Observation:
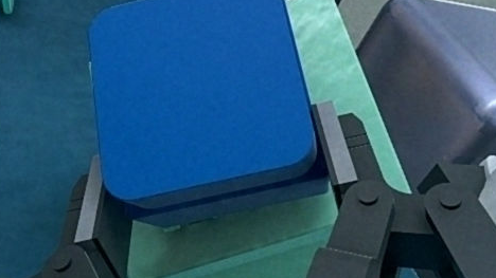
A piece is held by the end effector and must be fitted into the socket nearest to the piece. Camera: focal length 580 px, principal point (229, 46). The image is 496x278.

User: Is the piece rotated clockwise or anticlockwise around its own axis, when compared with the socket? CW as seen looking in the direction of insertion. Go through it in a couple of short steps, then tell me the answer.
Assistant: Across its leading end, its midline runs from (148, 145) to (309, 108)
Matched to the socket, that would run from (149, 151) to (307, 101)
So it's rolled about 5° clockwise
=> Clockwise

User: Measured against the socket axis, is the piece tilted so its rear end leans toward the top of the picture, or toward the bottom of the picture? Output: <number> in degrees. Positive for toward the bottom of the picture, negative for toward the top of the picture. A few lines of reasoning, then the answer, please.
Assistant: Leading end at (228, 127)
50 mm back along its center line: (200, 89)
If it were straight, that would be at (203, 86)
The difference has a component of 2.8 px toward the bottom of the picture
At about 3.03 px/mm, that's 2.8 / 3.03 = 0.9 mm
Its rear end leans asin(0.9 / 50) = 1° that way, so its leading end points toward the top of the picture
=> 1

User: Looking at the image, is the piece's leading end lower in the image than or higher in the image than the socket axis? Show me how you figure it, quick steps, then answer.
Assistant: Leading end at (228, 127), socket at (224, 125)
Gap along the axis ≈ 6.5 mm
Pushed straight in, it lands at (230, 131)
Its miss has a component of 5.5 px toward the bottom of the picture
Scale that way ≈ 2.41 px/mm
Offset = 5.5 / 2.41 = 2.3 mm
=> Lower

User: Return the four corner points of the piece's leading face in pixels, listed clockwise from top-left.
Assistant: (138, 69), (290, 33), (330, 192), (159, 229)

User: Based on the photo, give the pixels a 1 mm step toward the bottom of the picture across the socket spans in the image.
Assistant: 2.4

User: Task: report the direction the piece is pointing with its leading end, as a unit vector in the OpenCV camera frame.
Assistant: [0.17, 0.36, 0.92]
